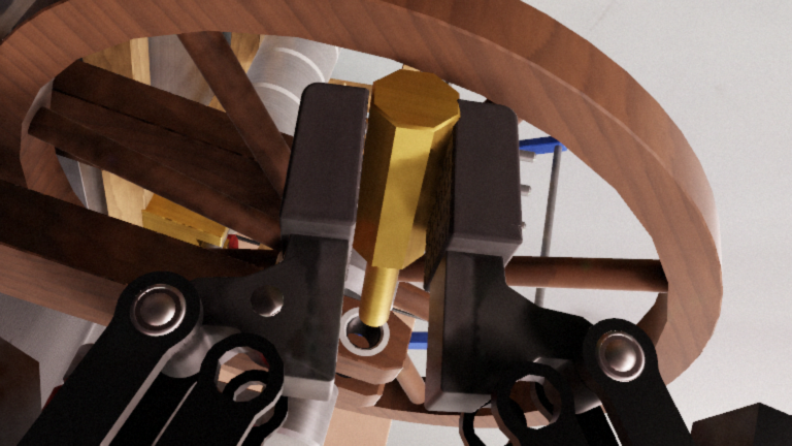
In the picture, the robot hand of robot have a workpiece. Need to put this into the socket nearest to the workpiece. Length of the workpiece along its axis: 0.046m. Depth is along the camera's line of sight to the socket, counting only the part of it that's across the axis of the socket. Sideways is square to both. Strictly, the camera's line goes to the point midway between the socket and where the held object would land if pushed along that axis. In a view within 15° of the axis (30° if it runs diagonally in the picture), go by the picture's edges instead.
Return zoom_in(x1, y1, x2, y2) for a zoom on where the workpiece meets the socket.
zoom_in(280, 180, 500, 400)
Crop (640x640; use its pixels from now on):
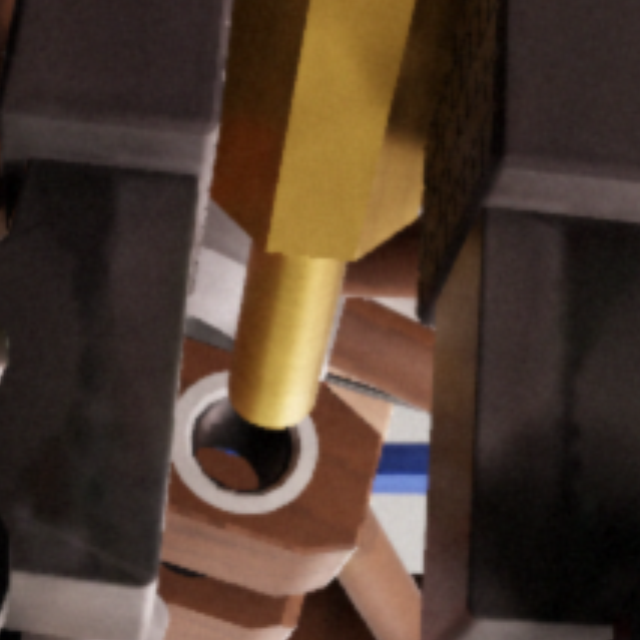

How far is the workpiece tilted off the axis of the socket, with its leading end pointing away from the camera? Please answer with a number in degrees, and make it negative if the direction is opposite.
-5

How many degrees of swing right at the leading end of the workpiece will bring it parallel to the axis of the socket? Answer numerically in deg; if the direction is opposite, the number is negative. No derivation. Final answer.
-8

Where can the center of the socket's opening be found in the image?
(243, 442)

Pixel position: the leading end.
(270, 397)

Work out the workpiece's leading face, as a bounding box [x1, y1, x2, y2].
[225, 359, 314, 436]

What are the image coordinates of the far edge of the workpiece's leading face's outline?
(287, 363)

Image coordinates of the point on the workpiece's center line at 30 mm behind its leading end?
(341, 38)

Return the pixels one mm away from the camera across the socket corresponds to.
15.5

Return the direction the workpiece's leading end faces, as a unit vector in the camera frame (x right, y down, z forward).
[-0.13, 0.64, 0.76]

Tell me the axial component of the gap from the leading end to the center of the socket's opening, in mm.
7.2 mm

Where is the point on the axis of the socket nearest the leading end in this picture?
(267, 391)

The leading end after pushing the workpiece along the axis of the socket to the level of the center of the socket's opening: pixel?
(245, 448)

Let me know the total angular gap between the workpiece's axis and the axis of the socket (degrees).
9 degrees
